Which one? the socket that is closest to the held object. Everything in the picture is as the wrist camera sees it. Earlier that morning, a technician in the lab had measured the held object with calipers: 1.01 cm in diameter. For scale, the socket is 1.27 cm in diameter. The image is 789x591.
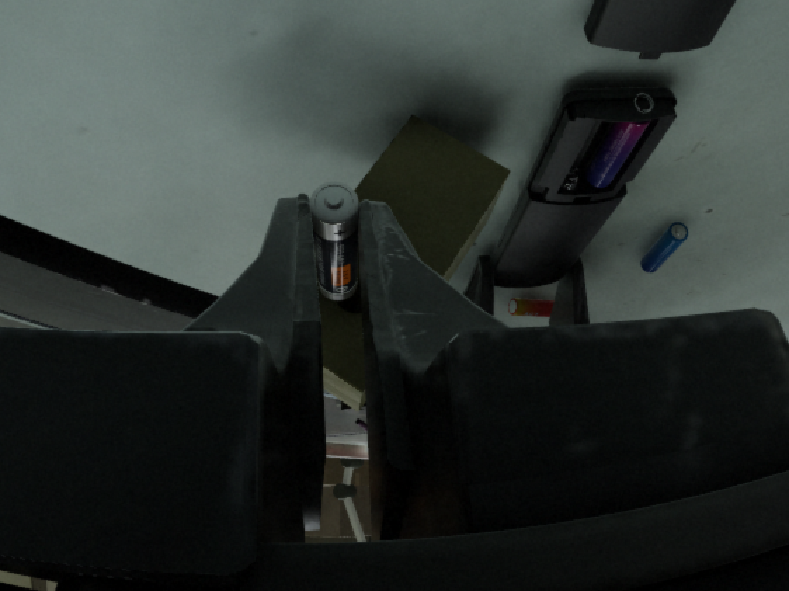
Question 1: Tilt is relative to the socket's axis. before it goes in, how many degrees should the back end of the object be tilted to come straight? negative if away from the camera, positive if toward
+5°
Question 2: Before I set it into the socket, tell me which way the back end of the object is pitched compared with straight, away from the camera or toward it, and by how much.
Away from the camera by 5°
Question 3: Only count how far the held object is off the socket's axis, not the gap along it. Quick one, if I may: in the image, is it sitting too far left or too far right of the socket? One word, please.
left
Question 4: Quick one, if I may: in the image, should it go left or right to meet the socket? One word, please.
right
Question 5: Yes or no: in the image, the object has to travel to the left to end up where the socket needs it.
No
